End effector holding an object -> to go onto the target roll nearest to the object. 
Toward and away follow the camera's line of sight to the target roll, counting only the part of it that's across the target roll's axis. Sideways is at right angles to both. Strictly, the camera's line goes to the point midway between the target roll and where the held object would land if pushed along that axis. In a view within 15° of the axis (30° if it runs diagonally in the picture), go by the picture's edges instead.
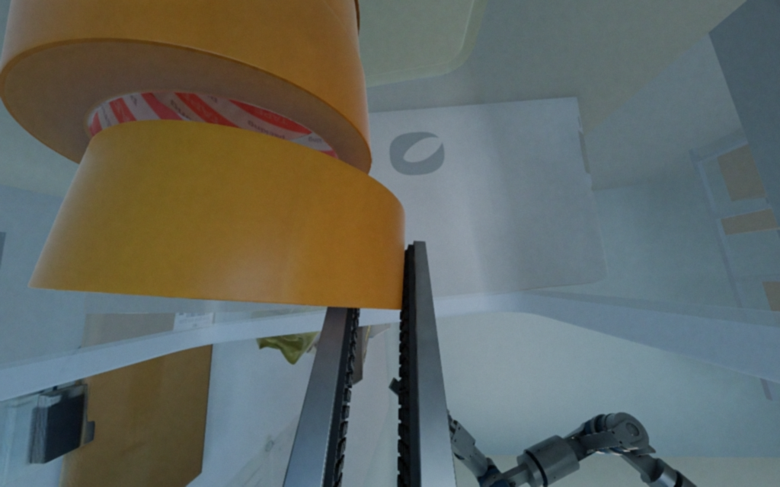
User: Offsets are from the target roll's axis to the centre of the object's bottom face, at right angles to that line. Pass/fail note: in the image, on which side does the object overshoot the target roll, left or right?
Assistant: Right

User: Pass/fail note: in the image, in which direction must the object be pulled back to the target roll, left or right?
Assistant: Left

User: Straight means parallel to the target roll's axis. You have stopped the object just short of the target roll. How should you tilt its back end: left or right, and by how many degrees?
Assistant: Right, 10°

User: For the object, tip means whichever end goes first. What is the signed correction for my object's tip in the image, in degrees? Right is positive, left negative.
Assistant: -10°
